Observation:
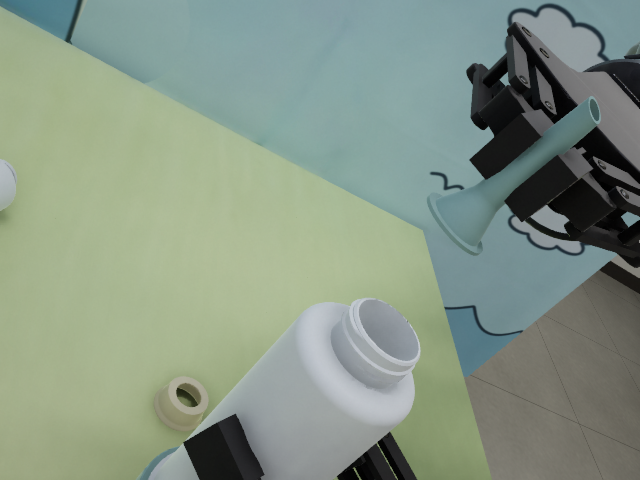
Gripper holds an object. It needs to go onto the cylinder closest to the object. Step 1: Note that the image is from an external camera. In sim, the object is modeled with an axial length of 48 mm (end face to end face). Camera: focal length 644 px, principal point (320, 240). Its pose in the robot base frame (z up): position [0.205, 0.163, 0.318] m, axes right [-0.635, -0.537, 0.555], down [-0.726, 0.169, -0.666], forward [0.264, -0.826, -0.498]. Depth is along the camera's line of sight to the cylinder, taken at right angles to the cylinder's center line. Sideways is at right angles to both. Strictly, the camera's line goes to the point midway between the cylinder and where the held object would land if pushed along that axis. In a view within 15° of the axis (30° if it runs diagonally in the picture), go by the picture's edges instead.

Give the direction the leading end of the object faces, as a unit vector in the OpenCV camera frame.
[-0.66, 0.60, 0.44]

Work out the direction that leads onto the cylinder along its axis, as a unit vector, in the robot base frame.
[0.00, 0.00, -1.00]

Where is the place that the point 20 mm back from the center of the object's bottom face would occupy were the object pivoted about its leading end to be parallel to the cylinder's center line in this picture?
(503, 173)

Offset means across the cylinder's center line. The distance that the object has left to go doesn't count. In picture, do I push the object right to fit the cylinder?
Yes

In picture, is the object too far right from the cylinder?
No

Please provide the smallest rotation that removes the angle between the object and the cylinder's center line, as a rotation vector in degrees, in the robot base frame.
[-5, 6, 0]

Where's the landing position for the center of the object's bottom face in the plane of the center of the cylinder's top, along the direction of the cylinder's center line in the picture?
(389, 291)

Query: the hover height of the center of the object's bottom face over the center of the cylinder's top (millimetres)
30

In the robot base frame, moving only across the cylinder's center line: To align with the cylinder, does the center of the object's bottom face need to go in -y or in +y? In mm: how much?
14 mm +y

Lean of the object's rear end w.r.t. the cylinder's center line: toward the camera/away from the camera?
away

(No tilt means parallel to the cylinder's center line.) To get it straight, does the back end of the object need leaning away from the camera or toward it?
Toward the camera

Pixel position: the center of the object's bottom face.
(453, 224)

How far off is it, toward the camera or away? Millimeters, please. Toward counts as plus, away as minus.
-15 mm

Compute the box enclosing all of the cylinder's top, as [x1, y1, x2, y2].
[355, 295, 422, 364]

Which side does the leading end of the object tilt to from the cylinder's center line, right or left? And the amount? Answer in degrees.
6° left

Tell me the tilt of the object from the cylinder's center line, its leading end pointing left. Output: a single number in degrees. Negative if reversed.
6

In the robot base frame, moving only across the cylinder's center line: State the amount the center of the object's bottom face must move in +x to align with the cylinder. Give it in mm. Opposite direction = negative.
-10

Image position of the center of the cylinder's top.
(389, 329)
